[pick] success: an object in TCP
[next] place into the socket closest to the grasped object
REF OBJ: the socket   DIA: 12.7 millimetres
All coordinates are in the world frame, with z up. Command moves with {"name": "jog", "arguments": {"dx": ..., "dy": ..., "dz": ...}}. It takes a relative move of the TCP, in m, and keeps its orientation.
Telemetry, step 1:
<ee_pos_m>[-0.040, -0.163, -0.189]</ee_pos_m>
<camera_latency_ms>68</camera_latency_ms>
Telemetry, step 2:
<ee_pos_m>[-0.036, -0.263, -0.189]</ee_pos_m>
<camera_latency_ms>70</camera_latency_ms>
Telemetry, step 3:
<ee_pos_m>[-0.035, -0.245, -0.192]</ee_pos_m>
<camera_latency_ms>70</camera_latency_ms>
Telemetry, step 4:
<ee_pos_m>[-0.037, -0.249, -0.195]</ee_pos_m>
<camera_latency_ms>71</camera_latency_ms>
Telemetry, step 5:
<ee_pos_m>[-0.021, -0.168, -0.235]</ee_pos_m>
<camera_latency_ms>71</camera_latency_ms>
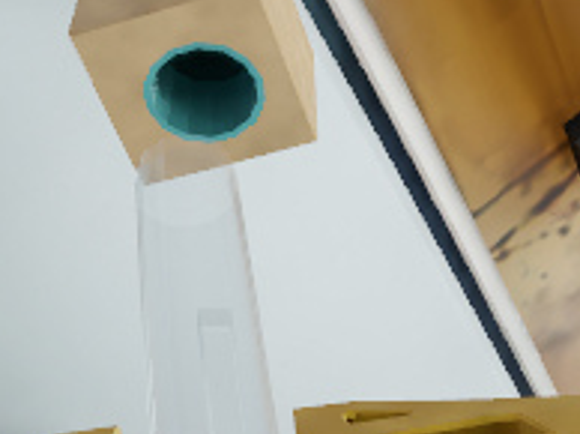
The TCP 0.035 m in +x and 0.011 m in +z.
{"name": "jog", "arguments": {"dx": 0.035, "dy": 0.000, "dz": 0.011}}
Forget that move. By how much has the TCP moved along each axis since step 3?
[0.014, 0.077, -0.043]
